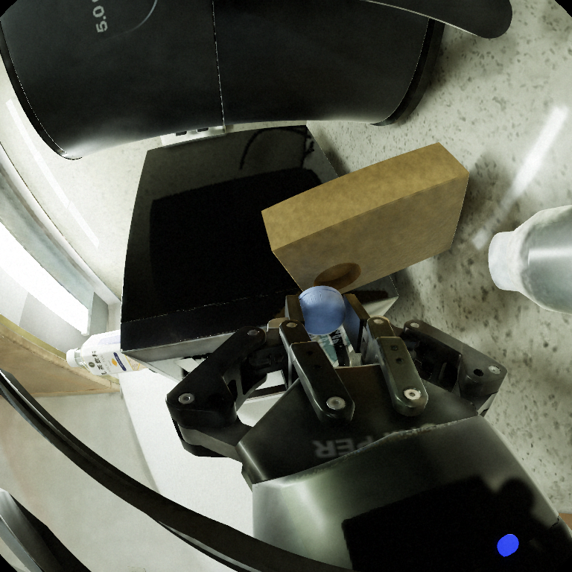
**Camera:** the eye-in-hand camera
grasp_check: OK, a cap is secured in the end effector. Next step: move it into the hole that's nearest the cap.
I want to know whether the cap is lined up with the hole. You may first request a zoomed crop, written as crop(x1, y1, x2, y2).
crop(240, 210, 390, 360)
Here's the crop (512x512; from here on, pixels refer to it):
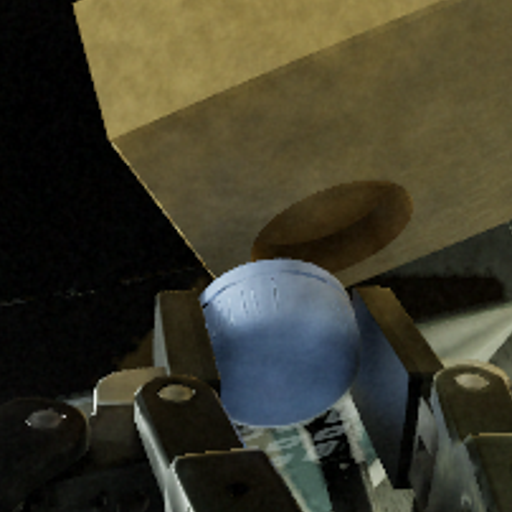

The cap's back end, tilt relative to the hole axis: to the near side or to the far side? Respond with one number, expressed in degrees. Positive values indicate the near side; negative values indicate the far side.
23.2

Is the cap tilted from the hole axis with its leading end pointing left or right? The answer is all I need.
Right

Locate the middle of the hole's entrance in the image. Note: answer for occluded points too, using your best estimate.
[332, 233]

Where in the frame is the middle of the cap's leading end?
[269, 324]

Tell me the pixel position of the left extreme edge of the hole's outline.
[250, 263]

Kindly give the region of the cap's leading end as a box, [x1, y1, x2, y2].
[187, 257, 351, 383]

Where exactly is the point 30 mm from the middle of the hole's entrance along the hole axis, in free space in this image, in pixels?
[383, 367]

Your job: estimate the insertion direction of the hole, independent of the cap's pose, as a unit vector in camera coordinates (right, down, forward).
[-0.23, -0.84, 0.49]

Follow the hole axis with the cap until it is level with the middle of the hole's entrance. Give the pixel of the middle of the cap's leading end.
[247, 259]
